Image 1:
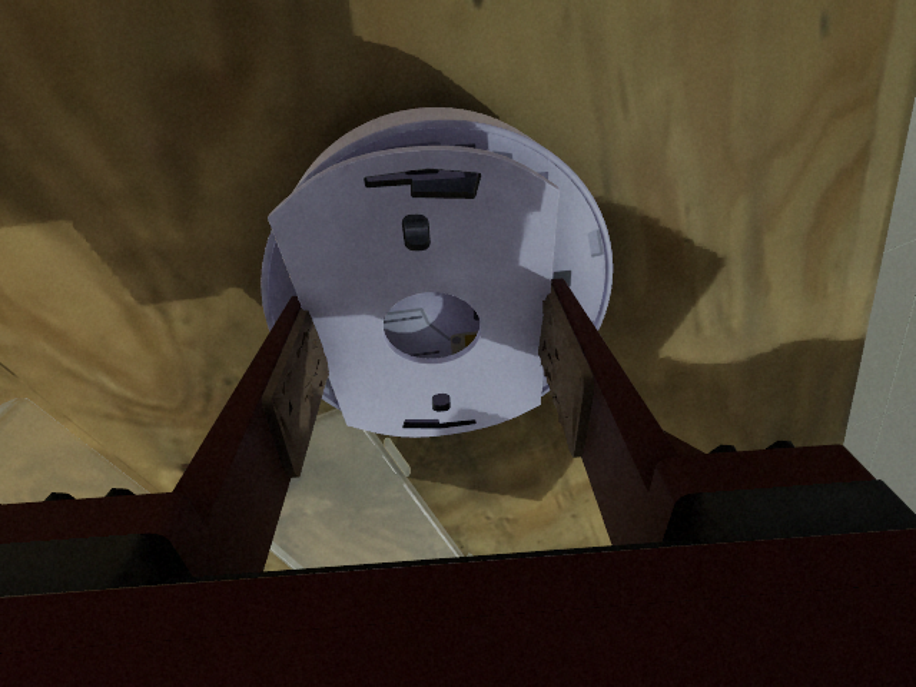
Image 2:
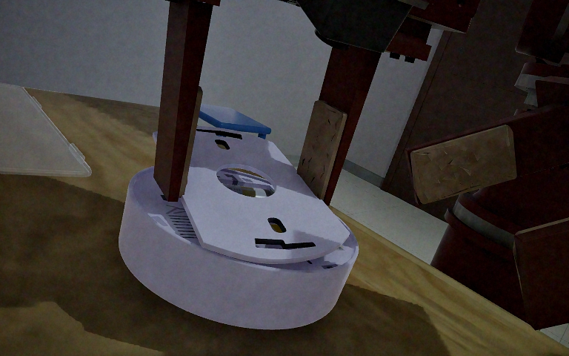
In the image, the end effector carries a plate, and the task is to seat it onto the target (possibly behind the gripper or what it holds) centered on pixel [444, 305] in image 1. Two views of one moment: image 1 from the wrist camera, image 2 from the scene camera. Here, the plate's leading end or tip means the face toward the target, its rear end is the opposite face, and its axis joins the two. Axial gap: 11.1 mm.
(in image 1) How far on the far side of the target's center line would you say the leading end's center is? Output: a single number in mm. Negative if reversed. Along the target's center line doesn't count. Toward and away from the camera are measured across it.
-1.3
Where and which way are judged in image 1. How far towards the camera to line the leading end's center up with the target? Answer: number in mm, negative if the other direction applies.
-1.3
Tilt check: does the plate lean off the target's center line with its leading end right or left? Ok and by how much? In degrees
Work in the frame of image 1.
5.1 degrees right
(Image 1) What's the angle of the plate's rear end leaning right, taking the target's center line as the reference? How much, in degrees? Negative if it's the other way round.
-5.1
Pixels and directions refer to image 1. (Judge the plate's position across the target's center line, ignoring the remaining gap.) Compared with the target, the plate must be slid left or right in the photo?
Right
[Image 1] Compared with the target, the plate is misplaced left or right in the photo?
Left
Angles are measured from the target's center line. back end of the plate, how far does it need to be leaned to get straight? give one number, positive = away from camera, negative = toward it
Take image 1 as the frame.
-9.5°
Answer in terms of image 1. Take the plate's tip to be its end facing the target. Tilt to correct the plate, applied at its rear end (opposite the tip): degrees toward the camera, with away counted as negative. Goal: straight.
9.5°
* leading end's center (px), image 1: (430, 325)
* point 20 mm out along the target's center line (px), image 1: (452, 346)
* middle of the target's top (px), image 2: (247, 211)
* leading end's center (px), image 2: (244, 184)
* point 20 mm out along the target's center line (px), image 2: (261, 167)
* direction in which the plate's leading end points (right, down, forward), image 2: [-0.31, 0.84, 0.44]
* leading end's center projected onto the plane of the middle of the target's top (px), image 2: (237, 209)
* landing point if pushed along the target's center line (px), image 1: (427, 304)
